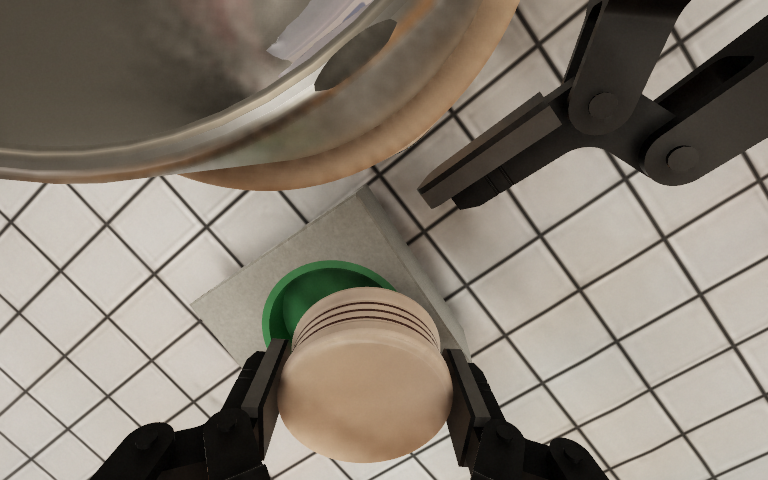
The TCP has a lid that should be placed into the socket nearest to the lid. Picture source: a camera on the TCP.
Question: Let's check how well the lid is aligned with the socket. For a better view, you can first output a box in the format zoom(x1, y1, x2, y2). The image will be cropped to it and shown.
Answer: zoom(240, 90, 620, 470)
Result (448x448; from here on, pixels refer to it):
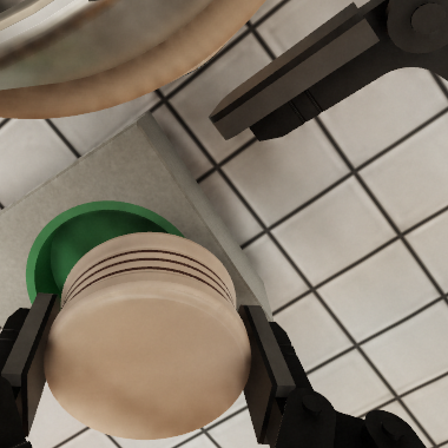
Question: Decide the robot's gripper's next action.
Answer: Swing the lid's tail end 8.9° left and 5.6° toward the camera, pivoting on its leading end. Move the lid 15.6 mm left and 5.1 mm away from the camera. Then push it straight in.
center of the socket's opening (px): (113, 286)
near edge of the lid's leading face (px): (175, 234)
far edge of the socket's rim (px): (93, 351)
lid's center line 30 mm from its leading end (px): (148, 372)
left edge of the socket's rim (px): (36, 261)
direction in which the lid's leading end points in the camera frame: [-0.04, -0.39, 0.92]
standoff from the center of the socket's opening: 13.1 mm
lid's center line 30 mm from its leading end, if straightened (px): (136, 361)
